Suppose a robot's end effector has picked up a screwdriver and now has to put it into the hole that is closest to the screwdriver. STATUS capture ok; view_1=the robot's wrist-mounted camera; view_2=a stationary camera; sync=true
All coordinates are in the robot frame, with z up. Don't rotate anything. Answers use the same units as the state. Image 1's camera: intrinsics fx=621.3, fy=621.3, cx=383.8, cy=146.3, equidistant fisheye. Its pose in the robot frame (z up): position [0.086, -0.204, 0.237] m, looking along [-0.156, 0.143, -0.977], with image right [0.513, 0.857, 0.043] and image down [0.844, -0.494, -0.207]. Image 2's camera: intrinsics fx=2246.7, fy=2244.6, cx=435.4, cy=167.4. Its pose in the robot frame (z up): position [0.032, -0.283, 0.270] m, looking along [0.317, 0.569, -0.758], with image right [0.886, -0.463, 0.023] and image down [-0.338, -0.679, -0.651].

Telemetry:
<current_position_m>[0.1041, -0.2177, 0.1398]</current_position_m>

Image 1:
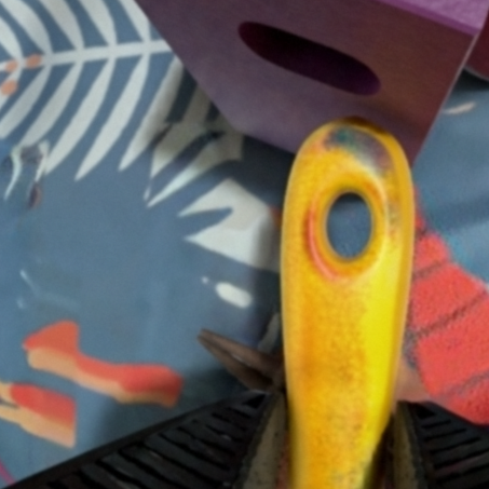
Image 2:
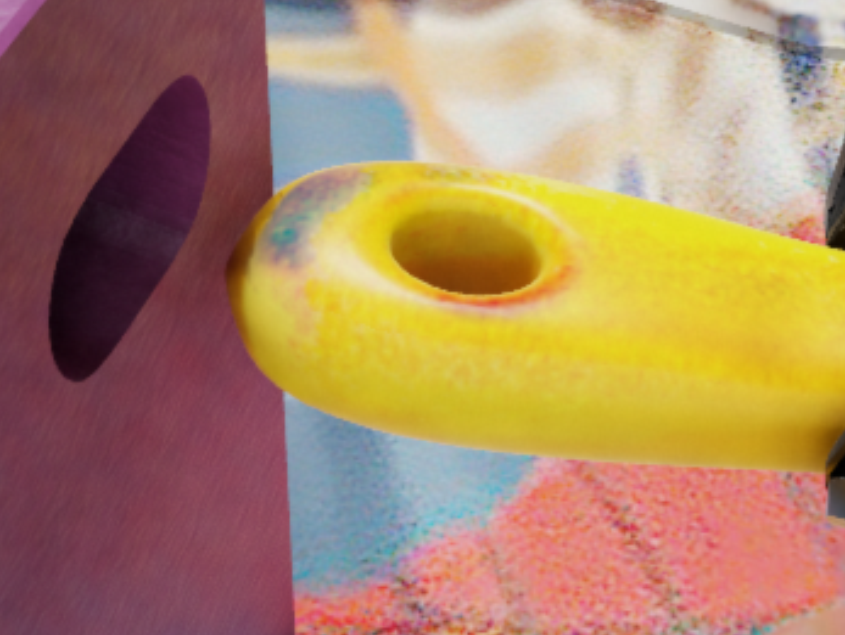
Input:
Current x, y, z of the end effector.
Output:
[0.1041, -0.2177, 0.1398]
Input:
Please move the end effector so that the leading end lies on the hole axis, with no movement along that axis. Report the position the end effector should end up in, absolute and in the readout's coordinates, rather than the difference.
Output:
[0.0983, -0.2223, 0.1514]
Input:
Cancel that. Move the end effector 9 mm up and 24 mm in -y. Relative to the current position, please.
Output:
[0.0000, -0.0240, 0.0090]
